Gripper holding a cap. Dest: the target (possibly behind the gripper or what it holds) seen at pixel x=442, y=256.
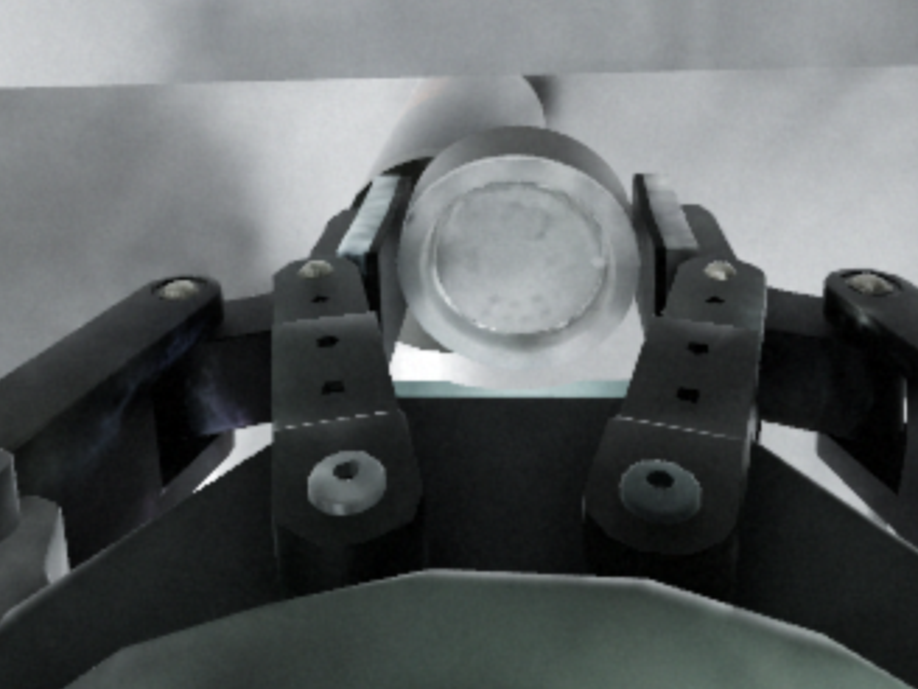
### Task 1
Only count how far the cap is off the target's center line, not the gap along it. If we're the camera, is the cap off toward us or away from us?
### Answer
toward us
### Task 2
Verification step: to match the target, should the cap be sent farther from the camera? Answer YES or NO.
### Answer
YES
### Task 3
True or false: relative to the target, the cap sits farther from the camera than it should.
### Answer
False
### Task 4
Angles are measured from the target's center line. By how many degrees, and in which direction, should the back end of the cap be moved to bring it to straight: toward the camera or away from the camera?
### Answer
7°, toward the camera
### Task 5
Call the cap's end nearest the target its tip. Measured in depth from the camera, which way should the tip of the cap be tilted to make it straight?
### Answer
Away from the camera
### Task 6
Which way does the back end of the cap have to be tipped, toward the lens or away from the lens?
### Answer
Toward the lens
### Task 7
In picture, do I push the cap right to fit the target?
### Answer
No
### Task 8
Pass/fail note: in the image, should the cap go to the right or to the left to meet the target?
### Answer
To the left
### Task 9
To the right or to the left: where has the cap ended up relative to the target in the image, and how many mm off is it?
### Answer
To the right, 13.6 mm
